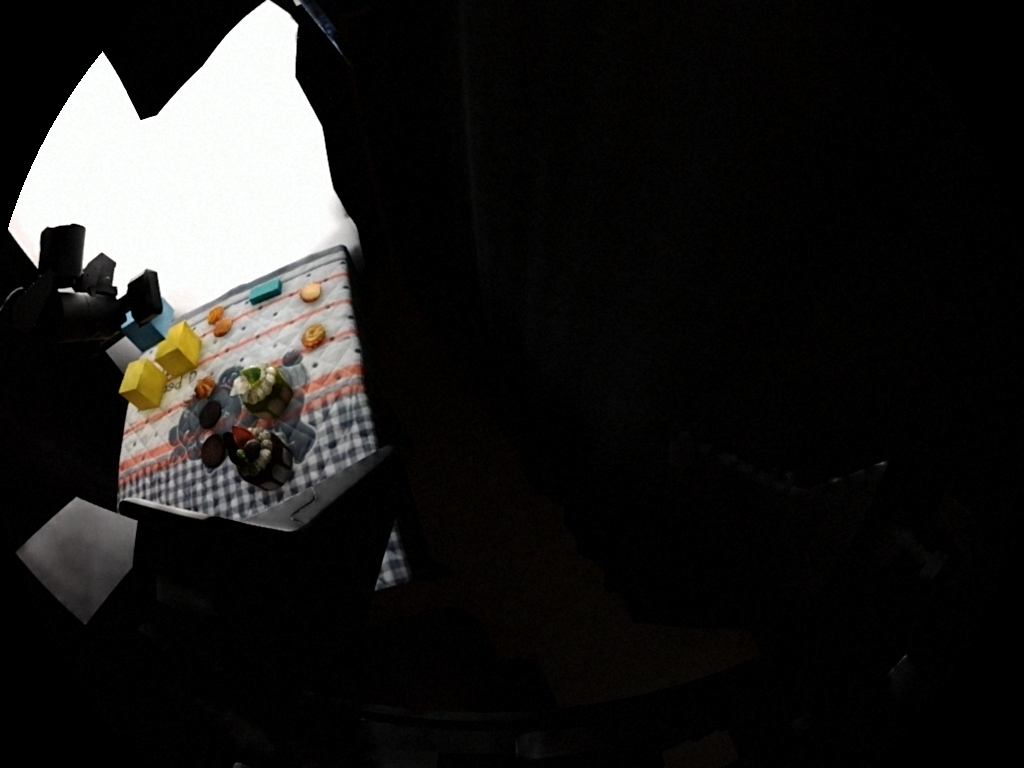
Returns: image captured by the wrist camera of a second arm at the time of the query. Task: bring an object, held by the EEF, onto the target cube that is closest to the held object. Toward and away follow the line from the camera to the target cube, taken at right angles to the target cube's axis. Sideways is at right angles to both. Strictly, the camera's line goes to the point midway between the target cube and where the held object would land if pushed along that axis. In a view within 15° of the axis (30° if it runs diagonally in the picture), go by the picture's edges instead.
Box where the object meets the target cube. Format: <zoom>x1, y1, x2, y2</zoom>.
<zoom>110, 290, 220, 400</zoom>
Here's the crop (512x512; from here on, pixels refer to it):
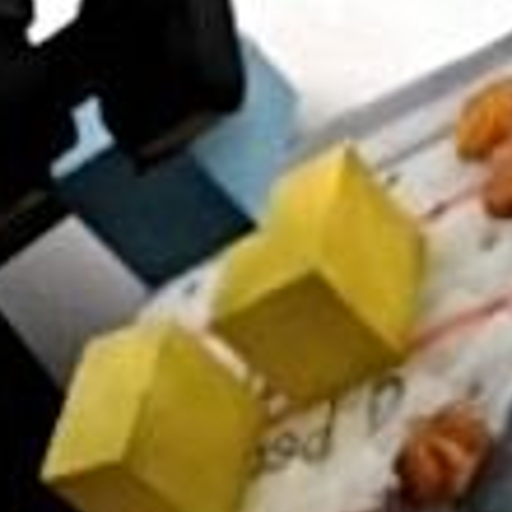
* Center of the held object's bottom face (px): (224, 193)
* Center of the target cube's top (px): (274, 232)
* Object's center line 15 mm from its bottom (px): (199, 166)
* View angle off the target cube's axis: 63°
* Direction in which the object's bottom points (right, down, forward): [-0.03, 0.49, 0.87]
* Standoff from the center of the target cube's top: 34 mm
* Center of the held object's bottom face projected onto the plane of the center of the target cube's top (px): (280, 252)
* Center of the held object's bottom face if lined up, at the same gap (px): (220, 172)

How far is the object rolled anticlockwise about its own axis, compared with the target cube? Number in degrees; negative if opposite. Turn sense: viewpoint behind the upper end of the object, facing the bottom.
0

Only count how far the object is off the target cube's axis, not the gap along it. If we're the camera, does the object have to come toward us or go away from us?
away from us

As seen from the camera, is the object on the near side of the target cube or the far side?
near

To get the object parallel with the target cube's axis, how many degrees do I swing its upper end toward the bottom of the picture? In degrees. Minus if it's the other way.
-1
